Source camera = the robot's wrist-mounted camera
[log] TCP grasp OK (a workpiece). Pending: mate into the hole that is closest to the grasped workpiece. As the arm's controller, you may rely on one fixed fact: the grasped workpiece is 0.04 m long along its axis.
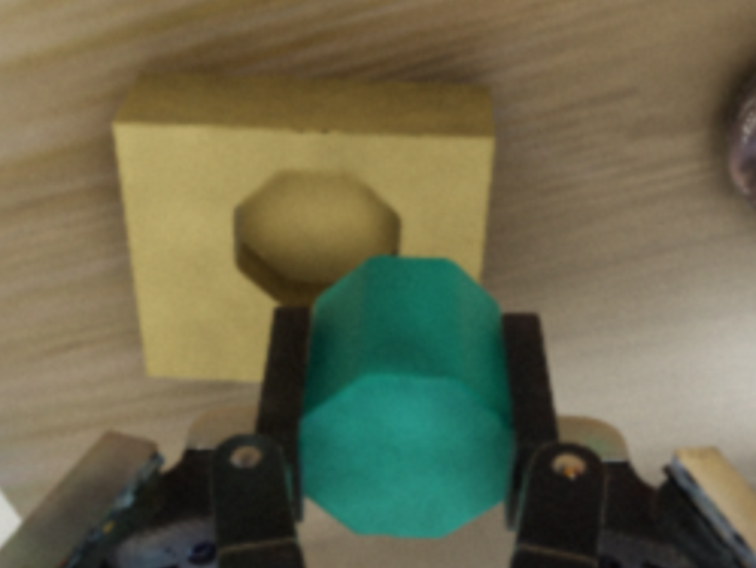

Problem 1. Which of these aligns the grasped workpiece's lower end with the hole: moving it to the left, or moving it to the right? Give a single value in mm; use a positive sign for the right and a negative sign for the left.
-21

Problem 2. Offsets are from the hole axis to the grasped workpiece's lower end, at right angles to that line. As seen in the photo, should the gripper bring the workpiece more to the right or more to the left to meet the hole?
It should bring it more to the left.

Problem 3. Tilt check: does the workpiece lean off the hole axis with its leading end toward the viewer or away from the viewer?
Away
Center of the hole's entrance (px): (316, 243)
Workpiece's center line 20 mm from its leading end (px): (405, 392)
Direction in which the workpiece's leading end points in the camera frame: [0.04, -0.56, 0.83]
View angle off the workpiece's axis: 33.8°
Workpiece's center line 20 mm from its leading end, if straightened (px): (403, 396)
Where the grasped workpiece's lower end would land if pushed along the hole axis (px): (408, 246)
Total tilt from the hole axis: 2.9°
